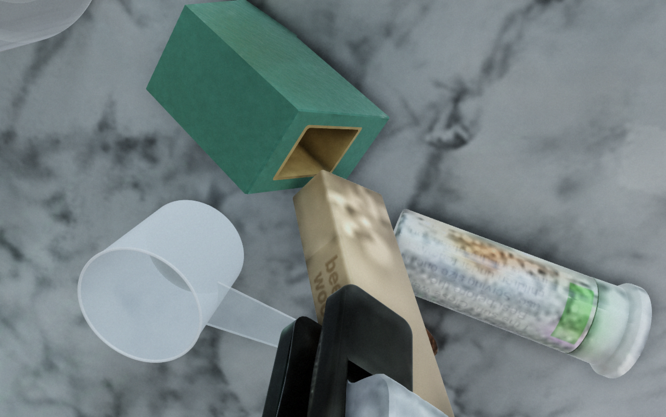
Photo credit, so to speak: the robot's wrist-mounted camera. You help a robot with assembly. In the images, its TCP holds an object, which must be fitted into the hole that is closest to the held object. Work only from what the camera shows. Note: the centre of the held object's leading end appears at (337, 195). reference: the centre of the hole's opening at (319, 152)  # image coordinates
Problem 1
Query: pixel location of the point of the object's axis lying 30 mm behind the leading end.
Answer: (360, 280)

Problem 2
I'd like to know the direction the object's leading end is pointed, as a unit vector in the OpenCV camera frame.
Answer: [-0.20, -0.78, 0.59]

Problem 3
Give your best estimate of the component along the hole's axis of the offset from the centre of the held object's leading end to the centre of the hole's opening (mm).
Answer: 8.6 mm

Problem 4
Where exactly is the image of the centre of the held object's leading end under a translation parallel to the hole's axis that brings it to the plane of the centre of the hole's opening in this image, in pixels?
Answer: (318, 176)

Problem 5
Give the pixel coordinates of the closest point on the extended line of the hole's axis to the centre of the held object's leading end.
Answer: (340, 171)

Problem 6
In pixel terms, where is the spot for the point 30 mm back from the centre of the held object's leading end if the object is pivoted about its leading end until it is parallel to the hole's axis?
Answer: (408, 264)

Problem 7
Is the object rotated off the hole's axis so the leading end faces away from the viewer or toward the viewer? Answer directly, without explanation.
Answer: Away

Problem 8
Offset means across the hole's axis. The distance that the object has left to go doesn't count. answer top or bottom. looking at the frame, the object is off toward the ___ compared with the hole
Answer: bottom

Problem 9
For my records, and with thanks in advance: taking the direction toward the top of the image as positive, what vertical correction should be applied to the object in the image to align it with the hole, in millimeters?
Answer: +5.4 mm

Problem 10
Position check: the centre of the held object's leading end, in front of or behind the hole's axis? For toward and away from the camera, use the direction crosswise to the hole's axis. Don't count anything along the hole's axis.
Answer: Behind

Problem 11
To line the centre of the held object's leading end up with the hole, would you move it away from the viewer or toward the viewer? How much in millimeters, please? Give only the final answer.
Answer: Toward, 12.0 mm

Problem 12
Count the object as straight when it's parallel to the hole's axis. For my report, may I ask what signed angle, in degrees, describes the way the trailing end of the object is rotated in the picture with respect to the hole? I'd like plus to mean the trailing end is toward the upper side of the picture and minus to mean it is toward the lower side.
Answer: -24°
